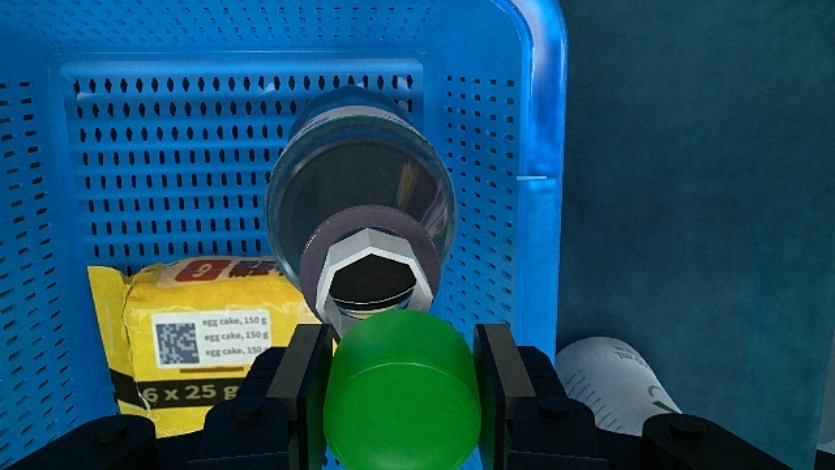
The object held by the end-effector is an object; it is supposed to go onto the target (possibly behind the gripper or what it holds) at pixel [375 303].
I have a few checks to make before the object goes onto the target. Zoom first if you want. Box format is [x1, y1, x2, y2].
[200, 70, 600, 470]
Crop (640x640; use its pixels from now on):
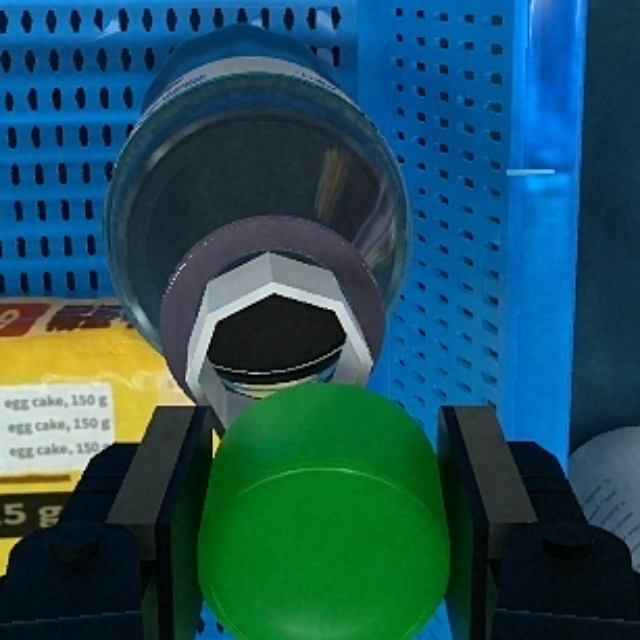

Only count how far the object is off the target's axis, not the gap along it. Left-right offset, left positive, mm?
-3 mm

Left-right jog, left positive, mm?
3 mm

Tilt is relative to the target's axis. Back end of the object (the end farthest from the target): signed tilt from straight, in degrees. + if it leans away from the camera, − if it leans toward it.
5°

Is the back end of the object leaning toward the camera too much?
No

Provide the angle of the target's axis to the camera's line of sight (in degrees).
20

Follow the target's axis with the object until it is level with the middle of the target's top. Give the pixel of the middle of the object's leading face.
[321, 464]

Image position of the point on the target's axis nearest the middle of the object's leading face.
[283, 390]

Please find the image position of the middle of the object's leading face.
[325, 485]

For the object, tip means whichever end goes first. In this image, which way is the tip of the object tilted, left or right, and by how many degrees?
Right, 6 degrees

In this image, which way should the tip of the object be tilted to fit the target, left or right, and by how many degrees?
Left, 6 degrees

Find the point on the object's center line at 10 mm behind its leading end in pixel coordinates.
[324, 528]

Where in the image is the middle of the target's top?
[280, 372]

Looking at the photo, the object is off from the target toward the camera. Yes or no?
No

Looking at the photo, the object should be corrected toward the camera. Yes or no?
Yes

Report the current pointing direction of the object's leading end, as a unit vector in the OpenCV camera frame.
[-0.01, -0.36, 0.93]

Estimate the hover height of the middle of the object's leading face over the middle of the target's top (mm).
7

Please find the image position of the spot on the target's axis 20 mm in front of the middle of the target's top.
[288, 430]
